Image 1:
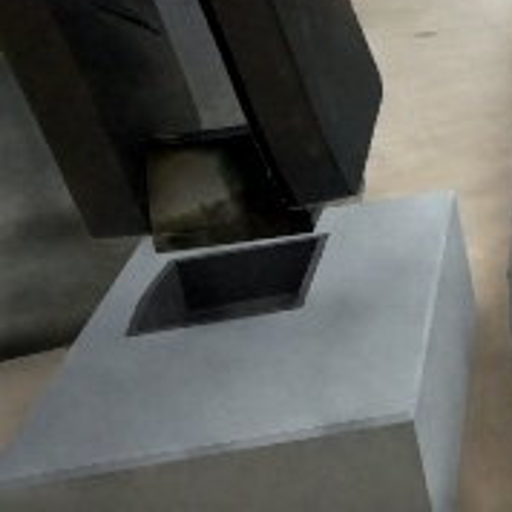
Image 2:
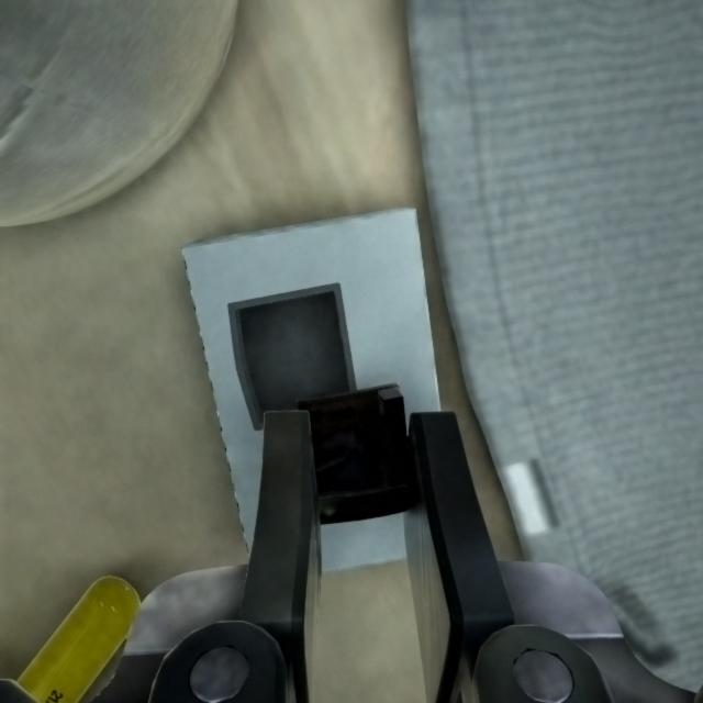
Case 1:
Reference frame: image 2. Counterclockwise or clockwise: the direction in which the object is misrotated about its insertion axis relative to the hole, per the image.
clockwise

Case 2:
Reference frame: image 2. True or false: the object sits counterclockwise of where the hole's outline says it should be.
False.

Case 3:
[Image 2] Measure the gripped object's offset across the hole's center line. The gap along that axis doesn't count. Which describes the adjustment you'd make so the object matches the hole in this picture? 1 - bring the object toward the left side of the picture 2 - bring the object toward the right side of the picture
1

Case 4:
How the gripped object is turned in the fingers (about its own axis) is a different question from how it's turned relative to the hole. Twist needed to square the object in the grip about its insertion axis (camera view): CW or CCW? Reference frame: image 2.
CW

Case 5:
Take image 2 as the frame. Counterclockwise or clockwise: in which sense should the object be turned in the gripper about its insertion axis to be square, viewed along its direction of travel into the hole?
Clockwise

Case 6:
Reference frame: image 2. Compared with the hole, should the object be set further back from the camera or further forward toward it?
Further forward
